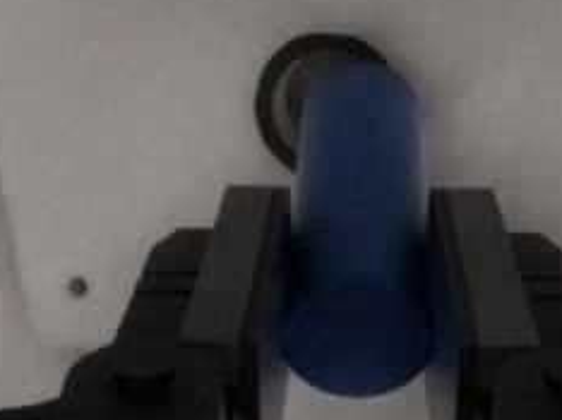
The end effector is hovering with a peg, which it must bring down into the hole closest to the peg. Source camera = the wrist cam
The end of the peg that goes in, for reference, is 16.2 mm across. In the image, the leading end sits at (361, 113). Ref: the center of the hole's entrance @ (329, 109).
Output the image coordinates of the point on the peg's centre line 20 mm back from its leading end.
(360, 188)
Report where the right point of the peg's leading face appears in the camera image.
(420, 111)
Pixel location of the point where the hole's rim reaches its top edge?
(330, 49)
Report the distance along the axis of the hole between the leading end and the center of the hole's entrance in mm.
4.1 mm
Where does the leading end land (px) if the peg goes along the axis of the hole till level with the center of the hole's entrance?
(366, 108)
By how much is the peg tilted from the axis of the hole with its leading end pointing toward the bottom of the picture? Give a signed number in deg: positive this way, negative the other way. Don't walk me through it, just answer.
-17
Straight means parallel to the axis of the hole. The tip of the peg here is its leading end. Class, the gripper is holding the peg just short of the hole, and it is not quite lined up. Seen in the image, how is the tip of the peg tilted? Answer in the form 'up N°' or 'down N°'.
up 17°
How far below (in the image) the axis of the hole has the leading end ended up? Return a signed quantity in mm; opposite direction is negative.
-0.5
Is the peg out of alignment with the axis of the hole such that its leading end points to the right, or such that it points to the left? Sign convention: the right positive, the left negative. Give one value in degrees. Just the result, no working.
-10
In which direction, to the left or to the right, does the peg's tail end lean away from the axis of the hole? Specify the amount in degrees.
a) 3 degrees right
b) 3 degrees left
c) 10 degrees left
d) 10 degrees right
d
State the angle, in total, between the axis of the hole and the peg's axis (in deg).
20
